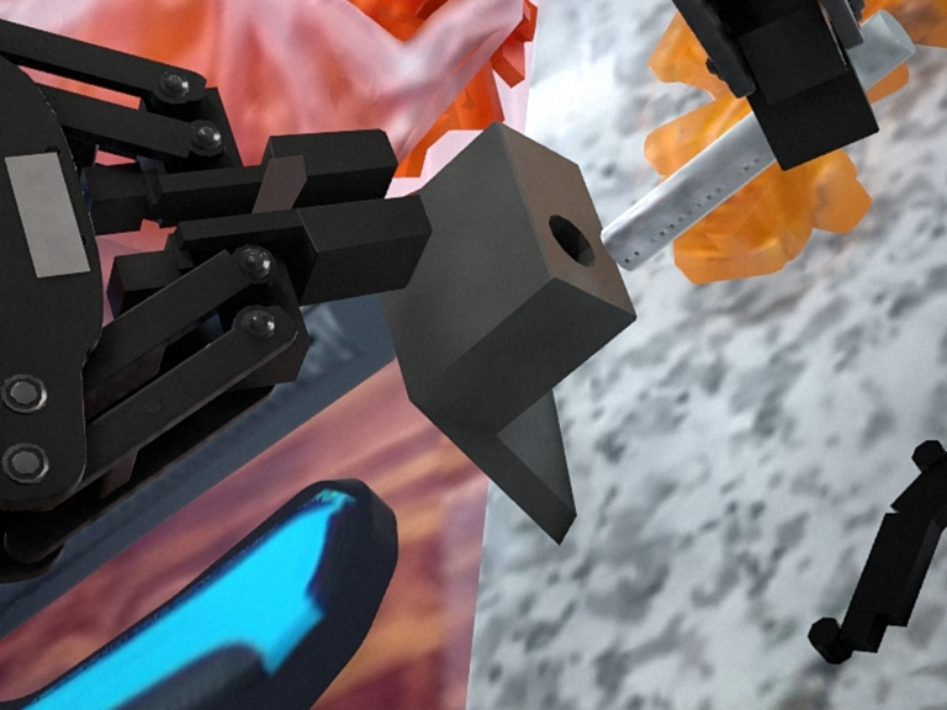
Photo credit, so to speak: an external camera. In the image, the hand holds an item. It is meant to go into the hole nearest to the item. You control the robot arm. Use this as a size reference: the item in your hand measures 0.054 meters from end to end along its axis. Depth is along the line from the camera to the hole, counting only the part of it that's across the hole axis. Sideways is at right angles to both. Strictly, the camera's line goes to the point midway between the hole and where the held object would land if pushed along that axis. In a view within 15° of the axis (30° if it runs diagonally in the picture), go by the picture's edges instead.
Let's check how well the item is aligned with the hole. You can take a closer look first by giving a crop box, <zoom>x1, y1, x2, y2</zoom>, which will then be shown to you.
<zoom>520, 80, 810, 370</zoom>
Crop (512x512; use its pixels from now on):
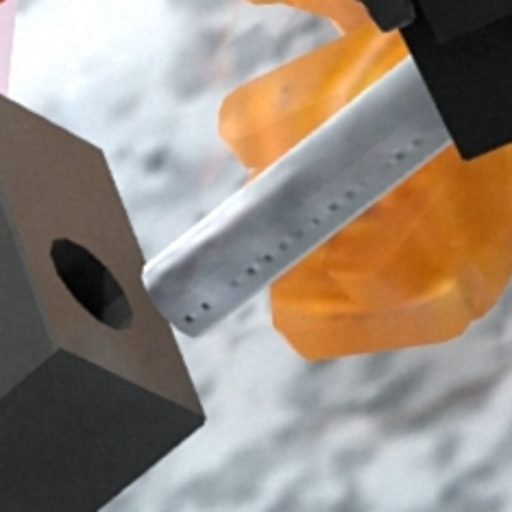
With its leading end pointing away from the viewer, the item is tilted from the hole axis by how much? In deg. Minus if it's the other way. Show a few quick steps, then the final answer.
Leading end at [173, 301]
20 mm back along its center line: [345, 166]
If it were straight, that would be at [340, 160]
The difference has a component of 0.2 px away from the viewer
At about 3.77 px/mm, that's 0.2 / 3.77 = 0.1 mm
Its tail end leans asin(0.1 / 20) = 0° that way
Answer: 0
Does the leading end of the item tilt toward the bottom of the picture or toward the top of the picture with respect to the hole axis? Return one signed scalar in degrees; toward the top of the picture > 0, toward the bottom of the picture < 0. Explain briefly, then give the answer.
Leading end at [173, 301]
20 mm back along its center line: [345, 166]
If it were straight, that would be at [340, 160]
The difference has a component of 7.5 px toward the bottom of the picture
At about 11.74 px/mm, that's 7.5 / 11.74 = 0.6 mm
Its tail end leans asin(0.6 / 20) = 2° that way, so its leading end points toward the top of the picture
Answer: 2
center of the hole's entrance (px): [91, 283]
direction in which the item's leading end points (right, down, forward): [-0.70, 0.55, 0.45]
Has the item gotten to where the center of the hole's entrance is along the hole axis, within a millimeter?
no
